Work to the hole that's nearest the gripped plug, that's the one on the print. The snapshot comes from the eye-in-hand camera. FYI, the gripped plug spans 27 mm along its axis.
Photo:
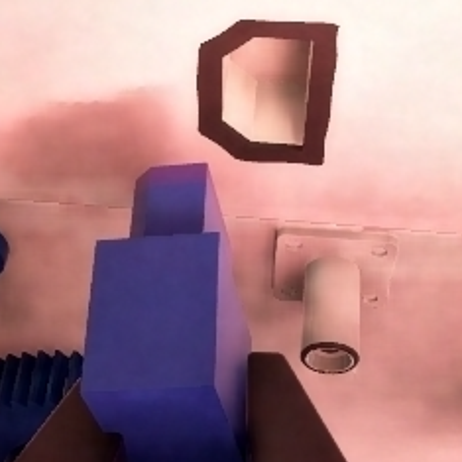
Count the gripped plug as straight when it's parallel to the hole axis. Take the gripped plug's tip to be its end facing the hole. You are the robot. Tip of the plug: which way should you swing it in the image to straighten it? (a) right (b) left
a
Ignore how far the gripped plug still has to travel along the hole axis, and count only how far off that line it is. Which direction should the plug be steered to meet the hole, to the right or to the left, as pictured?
It should be steered to the right.
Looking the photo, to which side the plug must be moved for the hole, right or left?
Right
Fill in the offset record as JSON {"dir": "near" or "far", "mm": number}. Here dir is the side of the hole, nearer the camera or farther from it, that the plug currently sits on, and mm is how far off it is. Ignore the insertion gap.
{"dir": "far", "mm": 3.4}
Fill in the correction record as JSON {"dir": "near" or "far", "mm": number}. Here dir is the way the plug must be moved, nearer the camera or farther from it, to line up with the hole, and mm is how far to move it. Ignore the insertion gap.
{"dir": "near", "mm": 3.4}
